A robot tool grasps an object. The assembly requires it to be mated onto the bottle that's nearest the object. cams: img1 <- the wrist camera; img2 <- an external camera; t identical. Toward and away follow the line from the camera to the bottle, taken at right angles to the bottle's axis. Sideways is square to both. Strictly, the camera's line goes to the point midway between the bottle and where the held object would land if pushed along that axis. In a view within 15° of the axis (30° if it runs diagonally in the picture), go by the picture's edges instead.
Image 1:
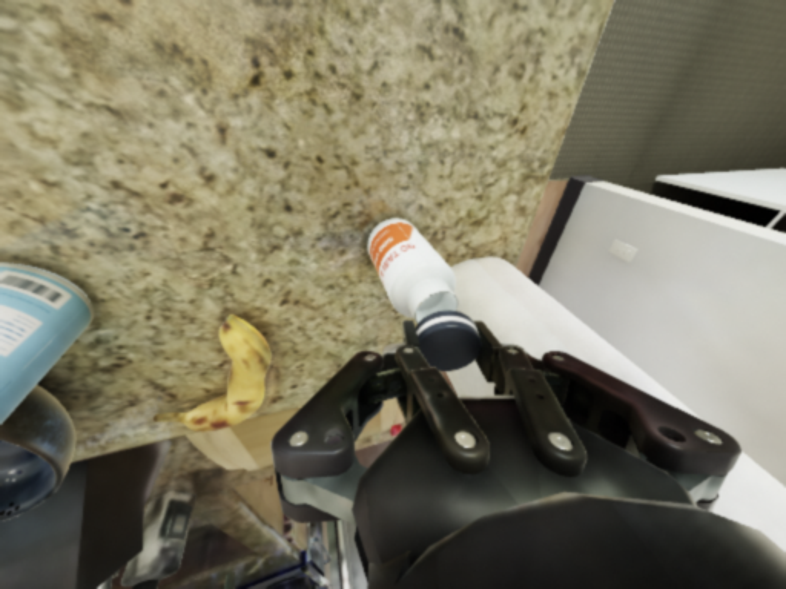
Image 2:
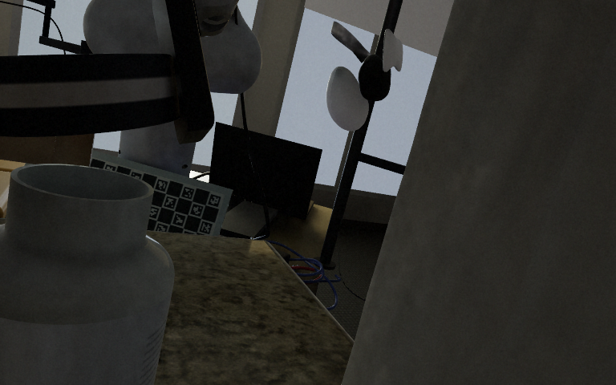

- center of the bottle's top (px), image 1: (436, 310)
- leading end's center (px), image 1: (444, 333)
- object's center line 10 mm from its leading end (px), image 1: (447, 345)
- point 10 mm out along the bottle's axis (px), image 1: (443, 320)
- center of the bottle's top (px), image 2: (87, 181)
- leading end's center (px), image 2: (91, 122)
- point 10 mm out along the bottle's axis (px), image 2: (93, 142)
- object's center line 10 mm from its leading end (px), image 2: (83, 77)
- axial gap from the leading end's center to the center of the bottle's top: 15.6 mm
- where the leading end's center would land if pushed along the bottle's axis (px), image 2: (82, 187)
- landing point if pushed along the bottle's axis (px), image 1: (434, 317)
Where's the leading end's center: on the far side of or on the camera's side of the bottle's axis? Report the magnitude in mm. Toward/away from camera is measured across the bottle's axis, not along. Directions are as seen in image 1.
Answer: far side, 5.2 mm
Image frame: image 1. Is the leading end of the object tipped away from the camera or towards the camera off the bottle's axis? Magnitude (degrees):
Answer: away, 10°
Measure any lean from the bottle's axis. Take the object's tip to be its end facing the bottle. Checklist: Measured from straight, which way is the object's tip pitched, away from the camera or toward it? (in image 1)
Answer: The tip is pitched 10° away from the camera.
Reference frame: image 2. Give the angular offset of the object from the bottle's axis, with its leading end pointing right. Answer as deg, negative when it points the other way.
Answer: 17
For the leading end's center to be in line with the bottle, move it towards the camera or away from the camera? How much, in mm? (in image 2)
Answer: away, 6.5 mm
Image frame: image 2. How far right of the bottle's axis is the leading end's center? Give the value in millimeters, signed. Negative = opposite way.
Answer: -1.0
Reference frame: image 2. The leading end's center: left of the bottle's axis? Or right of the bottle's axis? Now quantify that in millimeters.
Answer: left, 1.0 mm
